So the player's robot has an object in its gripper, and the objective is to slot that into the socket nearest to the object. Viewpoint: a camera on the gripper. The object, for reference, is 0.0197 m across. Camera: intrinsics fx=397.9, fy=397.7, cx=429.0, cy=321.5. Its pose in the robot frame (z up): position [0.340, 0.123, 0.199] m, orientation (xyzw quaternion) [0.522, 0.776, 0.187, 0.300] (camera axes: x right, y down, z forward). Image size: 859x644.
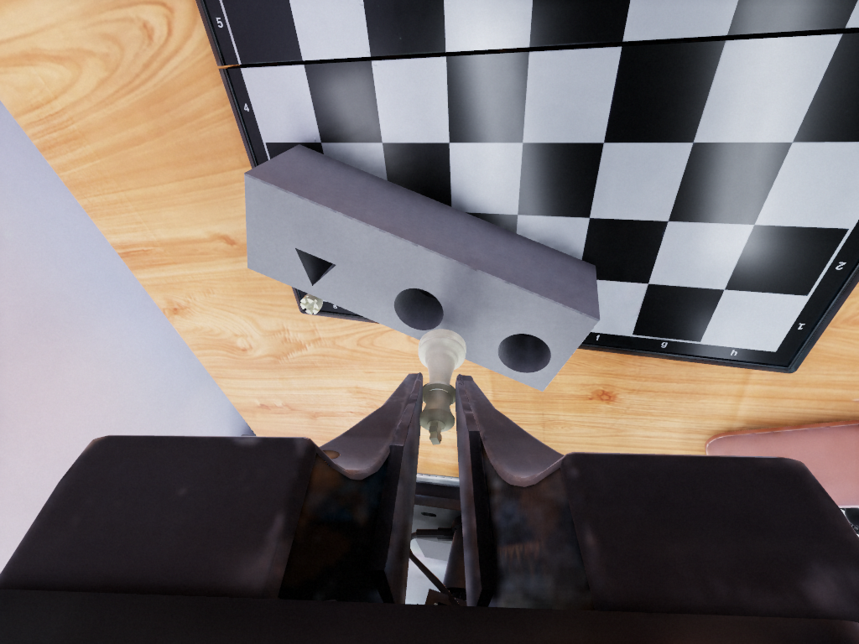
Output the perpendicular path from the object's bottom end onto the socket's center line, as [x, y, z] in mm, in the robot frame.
[1.5, -15.9, 0.0]

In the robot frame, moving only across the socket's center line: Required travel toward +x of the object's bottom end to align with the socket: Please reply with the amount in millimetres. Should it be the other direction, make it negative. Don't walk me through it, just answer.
1.5

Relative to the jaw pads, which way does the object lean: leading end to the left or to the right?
Right

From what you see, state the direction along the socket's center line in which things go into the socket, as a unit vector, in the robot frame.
[0.00, 0.00, -1.00]

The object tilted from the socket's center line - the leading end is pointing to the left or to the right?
Left

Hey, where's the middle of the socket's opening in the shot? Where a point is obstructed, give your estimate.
[418, 310]

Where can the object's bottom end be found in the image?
[442, 346]

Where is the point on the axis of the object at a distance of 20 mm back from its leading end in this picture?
[439, 382]

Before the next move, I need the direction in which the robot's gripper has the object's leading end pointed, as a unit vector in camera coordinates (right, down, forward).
[0.08, -0.63, 0.77]

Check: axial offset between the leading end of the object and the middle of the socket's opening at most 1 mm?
No

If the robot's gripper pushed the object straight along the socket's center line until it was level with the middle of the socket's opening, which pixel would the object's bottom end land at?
[452, 321]
